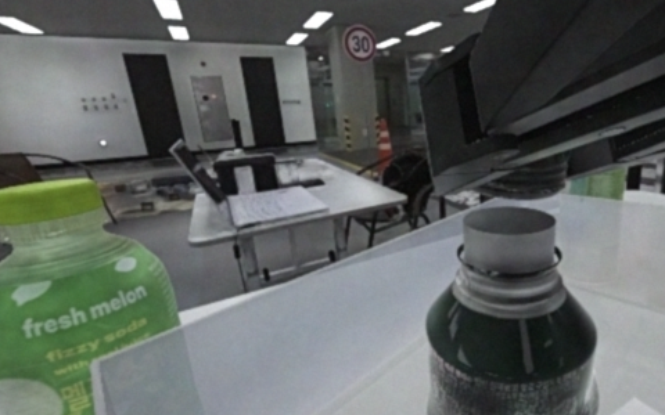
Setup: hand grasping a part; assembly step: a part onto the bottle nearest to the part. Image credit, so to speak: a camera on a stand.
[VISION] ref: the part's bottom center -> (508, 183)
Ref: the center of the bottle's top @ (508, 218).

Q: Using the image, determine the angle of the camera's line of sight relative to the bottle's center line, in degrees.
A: 72.0°
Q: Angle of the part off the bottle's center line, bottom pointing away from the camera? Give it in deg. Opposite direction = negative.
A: 3.9
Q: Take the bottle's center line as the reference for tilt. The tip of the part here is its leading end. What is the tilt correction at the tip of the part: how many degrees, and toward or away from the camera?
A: 3.9° toward the camera
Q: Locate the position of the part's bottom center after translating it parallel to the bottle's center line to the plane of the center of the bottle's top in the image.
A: (508, 218)
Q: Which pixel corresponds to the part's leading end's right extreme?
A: (562, 189)
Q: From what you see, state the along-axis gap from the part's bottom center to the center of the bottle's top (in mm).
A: 13.3 mm
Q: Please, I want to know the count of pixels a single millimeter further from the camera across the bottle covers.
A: 0.8
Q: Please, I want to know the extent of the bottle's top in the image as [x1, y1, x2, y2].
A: [463, 206, 555, 234]
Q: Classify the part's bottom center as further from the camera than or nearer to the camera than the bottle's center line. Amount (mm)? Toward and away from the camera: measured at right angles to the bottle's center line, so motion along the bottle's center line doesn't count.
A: 0.0 mm
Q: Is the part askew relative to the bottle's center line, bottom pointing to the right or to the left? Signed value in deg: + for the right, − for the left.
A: -6.8
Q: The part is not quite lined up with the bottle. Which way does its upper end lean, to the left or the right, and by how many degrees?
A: To the right, 6.8°
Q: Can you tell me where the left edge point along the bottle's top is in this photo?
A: (462, 218)
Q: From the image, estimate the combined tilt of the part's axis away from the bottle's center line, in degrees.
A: 7.8°
